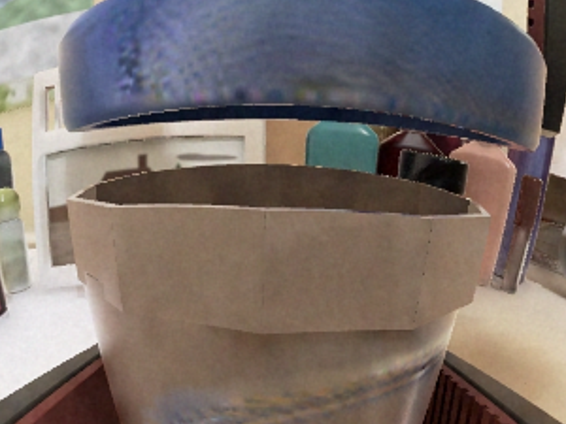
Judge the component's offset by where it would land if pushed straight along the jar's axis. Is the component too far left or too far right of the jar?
right
